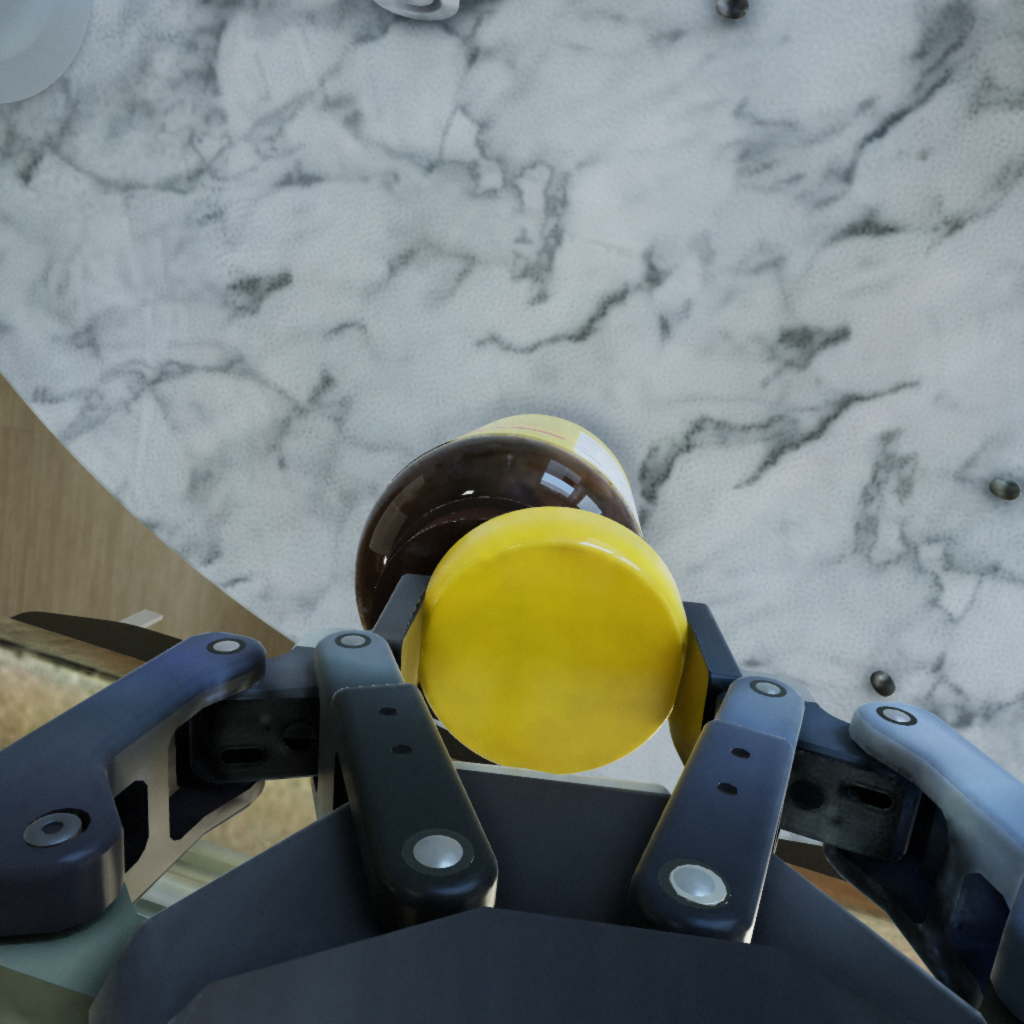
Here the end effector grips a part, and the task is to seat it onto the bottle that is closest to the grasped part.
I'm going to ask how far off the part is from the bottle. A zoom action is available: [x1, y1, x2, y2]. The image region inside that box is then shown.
[230, 350, 800, 920]
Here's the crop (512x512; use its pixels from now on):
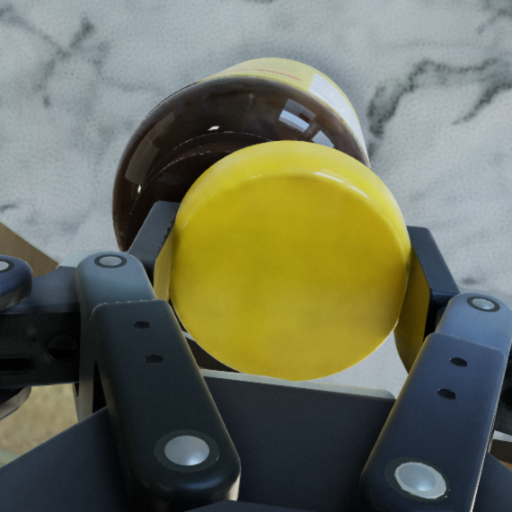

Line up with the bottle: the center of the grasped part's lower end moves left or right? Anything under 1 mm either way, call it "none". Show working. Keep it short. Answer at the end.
Leading end at (288, 251), bottle at (221, 248)
Gap along the axis ≈ 5.1 mm
Pushed straight on, it lands at (289, 245)
Its miss has a component of 63.3 px right
Scale that way ≈ 4.05 px/mm
Offset = 63.3 / 4.05 = 15.6 mm
So: Left

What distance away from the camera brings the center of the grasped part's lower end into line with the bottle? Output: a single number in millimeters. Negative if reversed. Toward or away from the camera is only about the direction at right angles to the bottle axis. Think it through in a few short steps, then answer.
Leading end at (288, 251), bottle at (221, 248)
Gap along the axis ≈ 5.1 mm
Pushed straight on, it lands at (289, 245)
Its miss has a component of 27.0 px towards the camera
Scale that way ≈ 3.86 px/mm
Offset = 27.0 / 3.86 = 7.0 mm
So: 7.0

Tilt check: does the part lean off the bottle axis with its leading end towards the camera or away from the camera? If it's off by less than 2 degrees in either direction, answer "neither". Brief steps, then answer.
Leading end at (288, 251)
10 mm back along its center line: (287, 272)
If it were straight, that would be at (285, 265)
The difference has a component of 6.1 px away from the camera
At about 4.22 px/mm, that's 6.1 / 4.22 = 1.4 mm
Its back end leans asin(1.4 / 10) = 8° that way, so its leading end points towards the camera
So: Towards

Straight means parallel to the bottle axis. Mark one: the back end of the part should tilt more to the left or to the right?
left

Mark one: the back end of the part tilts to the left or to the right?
right

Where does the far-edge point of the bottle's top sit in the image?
(190, 336)

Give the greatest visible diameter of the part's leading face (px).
236 px

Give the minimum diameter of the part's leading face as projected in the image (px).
210 px

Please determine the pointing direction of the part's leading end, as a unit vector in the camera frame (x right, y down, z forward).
[0.06, -0.33, 0.94]

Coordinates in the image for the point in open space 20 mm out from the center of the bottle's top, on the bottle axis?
(207, 276)

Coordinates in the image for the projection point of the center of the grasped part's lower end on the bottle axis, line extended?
(218, 255)
